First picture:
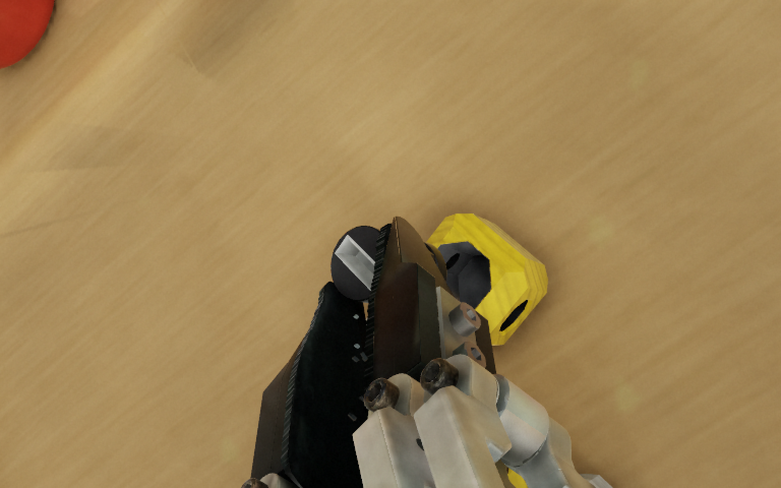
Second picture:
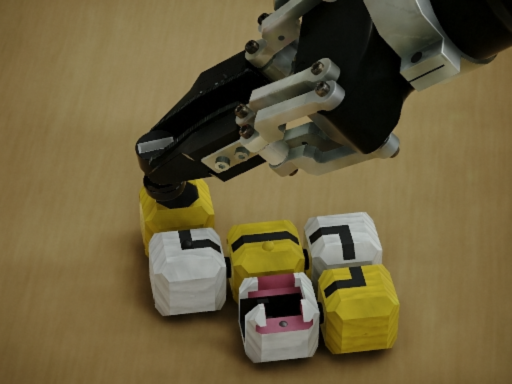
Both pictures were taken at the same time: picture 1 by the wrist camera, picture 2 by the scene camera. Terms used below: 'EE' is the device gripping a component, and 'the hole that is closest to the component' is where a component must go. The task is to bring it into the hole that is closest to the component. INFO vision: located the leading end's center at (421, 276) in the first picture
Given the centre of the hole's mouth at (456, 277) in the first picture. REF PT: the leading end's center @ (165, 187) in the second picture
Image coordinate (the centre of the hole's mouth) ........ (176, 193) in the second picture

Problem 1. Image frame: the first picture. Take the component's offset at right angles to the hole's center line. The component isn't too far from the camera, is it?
Yes, it is.
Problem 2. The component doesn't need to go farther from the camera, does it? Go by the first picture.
No, it doesn't.
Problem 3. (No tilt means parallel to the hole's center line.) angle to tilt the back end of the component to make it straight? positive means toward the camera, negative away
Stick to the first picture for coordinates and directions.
+10°
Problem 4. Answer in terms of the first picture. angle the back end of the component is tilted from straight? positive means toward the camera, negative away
-10°
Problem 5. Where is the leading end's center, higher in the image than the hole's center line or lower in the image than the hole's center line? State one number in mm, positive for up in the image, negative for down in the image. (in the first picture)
-1.7
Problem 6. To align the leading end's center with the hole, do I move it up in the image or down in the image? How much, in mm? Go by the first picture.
Up, 1.7 mm
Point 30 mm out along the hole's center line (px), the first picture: (407, 265)
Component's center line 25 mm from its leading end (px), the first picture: (360, 263)
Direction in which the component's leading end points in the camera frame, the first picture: [0.57, 0.15, 0.81]
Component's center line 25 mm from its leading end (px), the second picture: (156, 145)
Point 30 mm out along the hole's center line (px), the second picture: (175, 137)
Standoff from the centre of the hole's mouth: 7.5 mm
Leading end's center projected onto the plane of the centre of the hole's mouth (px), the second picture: (166, 201)
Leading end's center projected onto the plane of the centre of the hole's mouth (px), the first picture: (432, 278)
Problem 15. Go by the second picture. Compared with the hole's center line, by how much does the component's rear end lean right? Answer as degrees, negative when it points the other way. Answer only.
-8
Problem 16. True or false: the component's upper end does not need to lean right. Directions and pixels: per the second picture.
false
